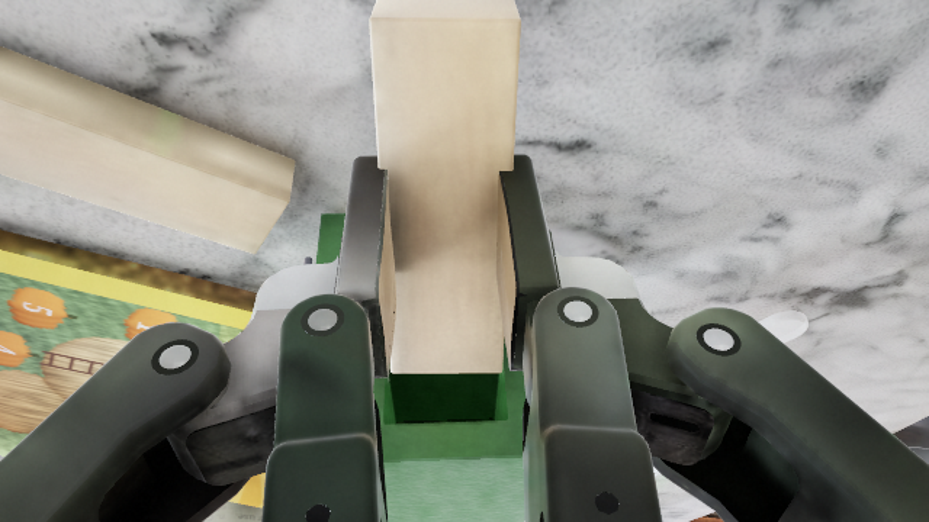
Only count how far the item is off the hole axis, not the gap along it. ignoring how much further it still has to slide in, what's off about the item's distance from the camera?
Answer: it's too far
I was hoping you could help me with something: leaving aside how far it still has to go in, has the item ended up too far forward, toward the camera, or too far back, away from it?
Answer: back
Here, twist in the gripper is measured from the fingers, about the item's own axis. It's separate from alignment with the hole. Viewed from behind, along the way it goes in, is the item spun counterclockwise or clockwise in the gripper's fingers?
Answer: clockwise
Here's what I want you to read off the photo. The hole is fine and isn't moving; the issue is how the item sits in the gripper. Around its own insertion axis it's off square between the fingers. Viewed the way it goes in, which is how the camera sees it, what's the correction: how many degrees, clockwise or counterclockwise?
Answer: 1.9 degrees counterclockwise
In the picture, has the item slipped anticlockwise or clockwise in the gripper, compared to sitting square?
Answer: clockwise
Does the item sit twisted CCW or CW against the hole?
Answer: It sits twisted 1.8° CW.
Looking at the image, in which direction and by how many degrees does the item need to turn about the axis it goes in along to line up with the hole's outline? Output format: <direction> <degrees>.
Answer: counterclockwise 1.8
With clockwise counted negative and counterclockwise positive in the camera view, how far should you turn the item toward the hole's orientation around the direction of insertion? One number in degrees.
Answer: +1.8°
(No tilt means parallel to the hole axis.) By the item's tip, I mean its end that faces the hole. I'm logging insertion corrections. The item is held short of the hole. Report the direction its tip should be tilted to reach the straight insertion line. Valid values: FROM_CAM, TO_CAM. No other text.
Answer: FROM_CAM
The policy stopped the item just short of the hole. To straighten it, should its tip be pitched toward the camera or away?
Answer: Its tip should be pitched away from the camera.
